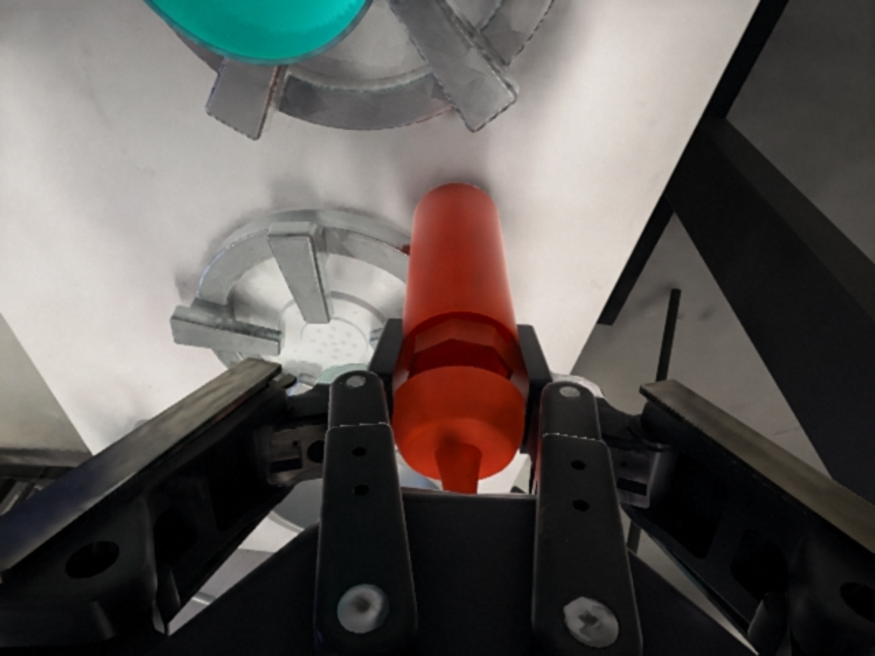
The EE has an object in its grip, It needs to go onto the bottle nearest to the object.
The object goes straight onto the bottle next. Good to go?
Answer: Yes. It's lined up and straight, so slide it straight on.
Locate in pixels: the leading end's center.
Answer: (457, 411)
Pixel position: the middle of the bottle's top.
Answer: (459, 376)
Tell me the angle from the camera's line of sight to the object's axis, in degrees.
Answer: 52
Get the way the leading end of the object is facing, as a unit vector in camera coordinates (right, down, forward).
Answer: [0.04, -0.68, 0.74]
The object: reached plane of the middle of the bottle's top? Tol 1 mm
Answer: no
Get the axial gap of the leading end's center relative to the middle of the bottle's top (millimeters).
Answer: 11
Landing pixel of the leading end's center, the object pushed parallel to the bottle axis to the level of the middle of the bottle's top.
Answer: (458, 380)
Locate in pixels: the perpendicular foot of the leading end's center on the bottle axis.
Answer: (458, 407)
